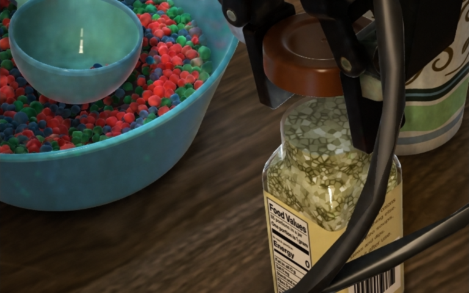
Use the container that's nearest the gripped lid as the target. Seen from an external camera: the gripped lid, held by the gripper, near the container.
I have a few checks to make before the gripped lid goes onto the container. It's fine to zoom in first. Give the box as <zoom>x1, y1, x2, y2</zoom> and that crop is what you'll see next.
<zoom>170, 0, 430, 260</zoom>
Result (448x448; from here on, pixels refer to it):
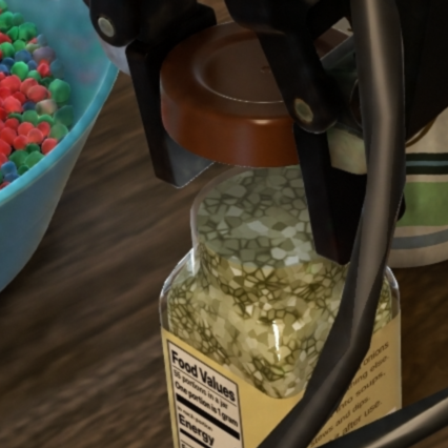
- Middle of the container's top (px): (273, 212)
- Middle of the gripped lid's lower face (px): (267, 113)
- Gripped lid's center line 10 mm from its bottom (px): (266, 72)
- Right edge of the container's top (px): (357, 206)
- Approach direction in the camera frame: [0.10, 0.73, 0.67]
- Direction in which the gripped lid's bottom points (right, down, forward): [0.06, 0.83, 0.56]
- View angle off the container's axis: 48°
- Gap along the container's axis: 29 mm
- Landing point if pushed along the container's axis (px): (275, 215)
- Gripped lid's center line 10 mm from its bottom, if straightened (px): (265, 76)
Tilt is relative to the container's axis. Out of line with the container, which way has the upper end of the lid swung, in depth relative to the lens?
Away from the lens
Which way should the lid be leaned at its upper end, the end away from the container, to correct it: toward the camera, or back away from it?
Toward the camera
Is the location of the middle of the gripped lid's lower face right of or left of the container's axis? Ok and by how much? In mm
0 mm
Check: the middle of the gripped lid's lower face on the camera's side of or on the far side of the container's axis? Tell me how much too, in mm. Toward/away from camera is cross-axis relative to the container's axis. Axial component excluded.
Camera's side, 1 mm
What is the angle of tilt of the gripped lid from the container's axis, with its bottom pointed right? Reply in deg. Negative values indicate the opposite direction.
-2
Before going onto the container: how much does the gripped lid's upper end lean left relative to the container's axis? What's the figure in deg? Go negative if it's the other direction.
-2
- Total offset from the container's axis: 1 mm
